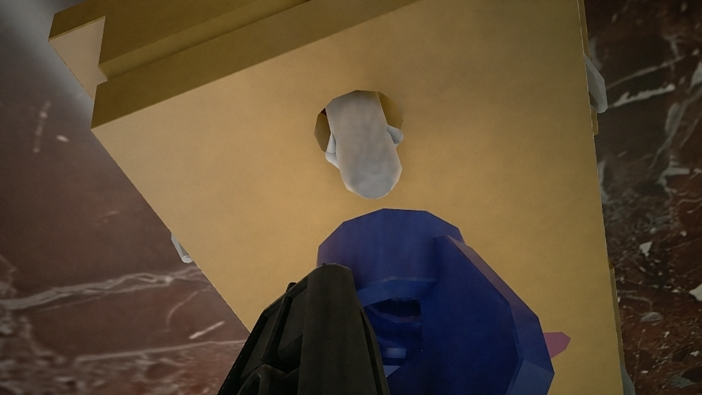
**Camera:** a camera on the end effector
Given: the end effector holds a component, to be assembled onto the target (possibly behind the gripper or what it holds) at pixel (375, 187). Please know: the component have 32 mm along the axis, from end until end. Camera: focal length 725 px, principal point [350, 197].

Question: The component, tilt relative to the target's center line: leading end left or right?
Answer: right

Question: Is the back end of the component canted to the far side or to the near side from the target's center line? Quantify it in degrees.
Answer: near side, 2 deg

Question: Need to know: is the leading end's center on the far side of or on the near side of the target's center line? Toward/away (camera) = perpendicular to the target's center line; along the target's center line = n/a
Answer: far side

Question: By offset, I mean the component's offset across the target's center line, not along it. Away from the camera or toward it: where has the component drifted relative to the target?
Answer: Away from it

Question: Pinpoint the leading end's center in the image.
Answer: [391, 261]

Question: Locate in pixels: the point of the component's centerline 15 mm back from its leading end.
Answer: [402, 351]

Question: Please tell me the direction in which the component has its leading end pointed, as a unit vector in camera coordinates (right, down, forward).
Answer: [-0.04, -0.68, 0.73]

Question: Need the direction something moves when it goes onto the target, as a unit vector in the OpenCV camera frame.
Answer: [-0.17, -0.68, 0.71]

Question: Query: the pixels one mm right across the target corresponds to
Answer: 6.7

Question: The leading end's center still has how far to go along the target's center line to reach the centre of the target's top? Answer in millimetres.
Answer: 12.1 mm

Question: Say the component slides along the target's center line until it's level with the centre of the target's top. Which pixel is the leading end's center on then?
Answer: [375, 201]

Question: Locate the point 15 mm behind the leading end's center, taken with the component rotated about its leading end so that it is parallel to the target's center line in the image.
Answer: [416, 350]
